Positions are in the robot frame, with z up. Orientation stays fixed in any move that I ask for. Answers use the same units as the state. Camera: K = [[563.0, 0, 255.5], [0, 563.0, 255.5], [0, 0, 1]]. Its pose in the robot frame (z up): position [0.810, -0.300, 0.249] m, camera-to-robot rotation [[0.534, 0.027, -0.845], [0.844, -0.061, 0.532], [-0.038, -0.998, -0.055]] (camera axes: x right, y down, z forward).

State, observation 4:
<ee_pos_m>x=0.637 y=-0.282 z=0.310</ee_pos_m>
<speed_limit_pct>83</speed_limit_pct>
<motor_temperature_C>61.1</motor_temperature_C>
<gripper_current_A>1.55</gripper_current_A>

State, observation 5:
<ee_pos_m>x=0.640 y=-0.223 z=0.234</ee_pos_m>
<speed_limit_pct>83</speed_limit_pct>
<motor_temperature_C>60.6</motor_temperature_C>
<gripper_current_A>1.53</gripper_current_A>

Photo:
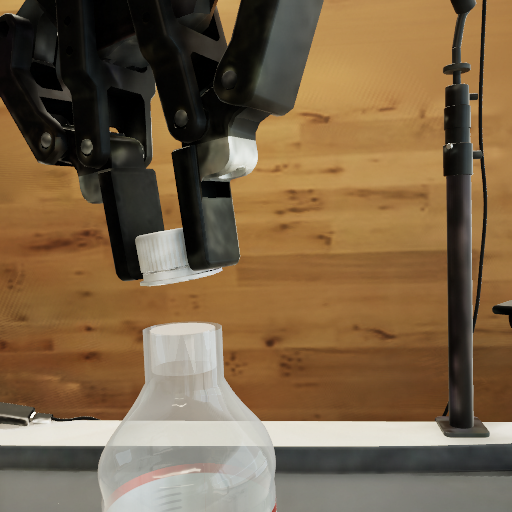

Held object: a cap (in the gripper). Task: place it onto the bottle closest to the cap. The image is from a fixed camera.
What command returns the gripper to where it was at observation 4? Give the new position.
x=0.637 y=-0.282 z=0.310
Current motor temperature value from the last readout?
60.6 C
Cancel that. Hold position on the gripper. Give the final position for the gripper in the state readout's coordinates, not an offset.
x=0.640 y=-0.223 z=0.234
